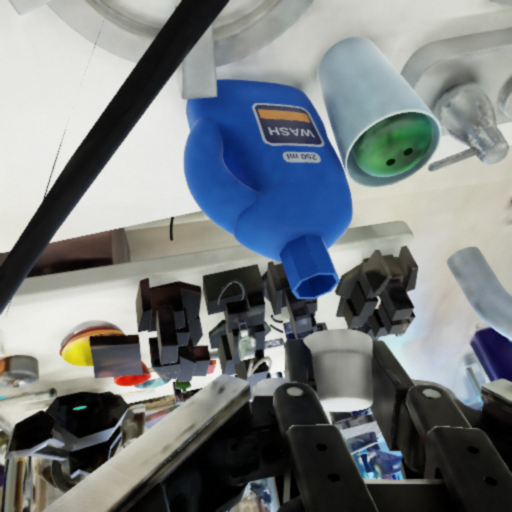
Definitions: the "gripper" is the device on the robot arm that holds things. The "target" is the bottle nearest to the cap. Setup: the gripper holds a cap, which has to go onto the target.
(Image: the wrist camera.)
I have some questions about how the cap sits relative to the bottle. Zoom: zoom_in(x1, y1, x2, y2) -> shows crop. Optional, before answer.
zoom_in(230, 240, 420, 430)
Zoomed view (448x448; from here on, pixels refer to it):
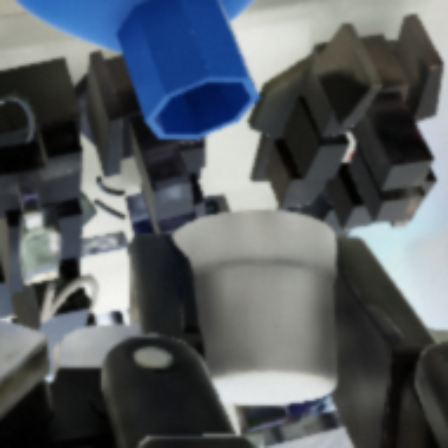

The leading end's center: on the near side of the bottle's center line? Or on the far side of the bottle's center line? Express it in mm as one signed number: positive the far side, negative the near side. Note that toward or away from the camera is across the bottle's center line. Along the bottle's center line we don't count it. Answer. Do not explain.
0.2

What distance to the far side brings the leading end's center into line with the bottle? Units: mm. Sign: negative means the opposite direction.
-0.2

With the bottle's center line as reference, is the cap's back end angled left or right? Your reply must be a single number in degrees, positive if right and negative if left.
-15.2
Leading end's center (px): (251, 239)
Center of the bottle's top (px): (203, 109)
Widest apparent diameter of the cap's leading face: 164 px
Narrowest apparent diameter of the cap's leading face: 58 px
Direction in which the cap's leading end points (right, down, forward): [0.03, -0.85, 0.52]
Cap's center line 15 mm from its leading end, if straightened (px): (285, 331)
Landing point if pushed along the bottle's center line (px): (203, 109)
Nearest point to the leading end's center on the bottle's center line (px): (250, 239)
